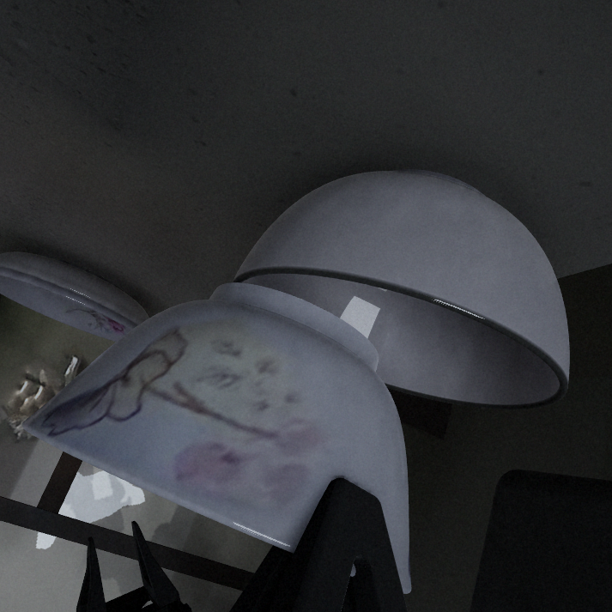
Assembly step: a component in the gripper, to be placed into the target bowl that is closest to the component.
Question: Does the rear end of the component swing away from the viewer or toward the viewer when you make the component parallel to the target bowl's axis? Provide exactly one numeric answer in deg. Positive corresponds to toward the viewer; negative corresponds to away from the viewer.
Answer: -2
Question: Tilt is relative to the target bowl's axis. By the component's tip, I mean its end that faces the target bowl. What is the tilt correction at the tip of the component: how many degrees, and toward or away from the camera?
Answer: 2° toward the camera
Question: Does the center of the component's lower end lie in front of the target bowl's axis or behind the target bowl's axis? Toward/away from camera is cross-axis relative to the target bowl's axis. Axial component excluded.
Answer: In front
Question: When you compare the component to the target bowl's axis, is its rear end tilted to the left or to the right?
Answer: Left
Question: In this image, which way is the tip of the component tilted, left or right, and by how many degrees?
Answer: Right, 3 degrees
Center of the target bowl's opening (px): (386, 351)
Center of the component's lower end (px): (296, 327)
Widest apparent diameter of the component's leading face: 178 px
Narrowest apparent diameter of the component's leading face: 52 px
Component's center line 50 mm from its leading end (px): (230, 477)
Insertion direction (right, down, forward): [0.32, -0.89, 0.33]
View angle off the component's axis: 73°
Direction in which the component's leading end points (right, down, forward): [0.37, -0.85, 0.37]
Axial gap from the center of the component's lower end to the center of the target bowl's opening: 3.0 mm
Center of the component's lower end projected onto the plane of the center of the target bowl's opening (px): (299, 319)
